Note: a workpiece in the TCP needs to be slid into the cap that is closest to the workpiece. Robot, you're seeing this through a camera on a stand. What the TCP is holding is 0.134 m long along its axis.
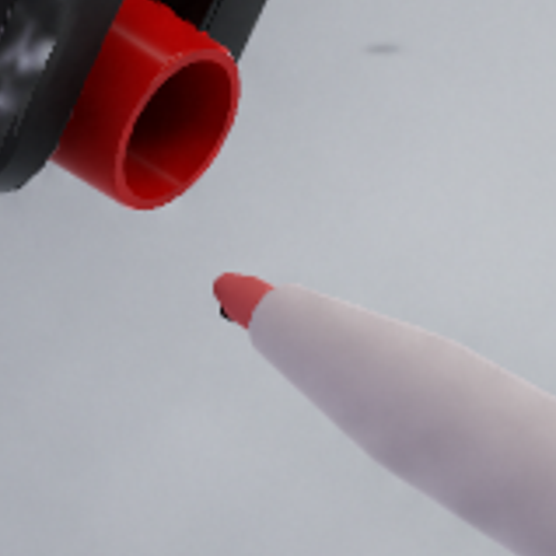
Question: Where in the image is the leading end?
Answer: [217, 282]
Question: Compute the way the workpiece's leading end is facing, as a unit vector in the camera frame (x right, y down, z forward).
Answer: [-0.71, -0.44, 0.55]
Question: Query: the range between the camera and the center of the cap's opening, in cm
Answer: 56.6 cm
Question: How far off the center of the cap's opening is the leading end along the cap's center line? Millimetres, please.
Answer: 6 mm
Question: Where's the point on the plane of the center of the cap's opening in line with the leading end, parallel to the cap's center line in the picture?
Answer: [144, 235]
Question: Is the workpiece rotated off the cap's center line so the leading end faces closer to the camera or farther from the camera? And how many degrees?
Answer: Farther, 1.0 deg
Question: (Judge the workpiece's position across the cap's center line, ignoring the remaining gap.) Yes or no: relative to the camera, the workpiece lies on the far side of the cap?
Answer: Yes
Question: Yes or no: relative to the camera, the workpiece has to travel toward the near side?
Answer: Yes
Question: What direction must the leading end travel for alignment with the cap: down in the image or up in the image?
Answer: Up
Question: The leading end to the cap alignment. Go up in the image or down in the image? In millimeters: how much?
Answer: Up, 6 mm
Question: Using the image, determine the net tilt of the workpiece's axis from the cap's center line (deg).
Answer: 1.4 deg
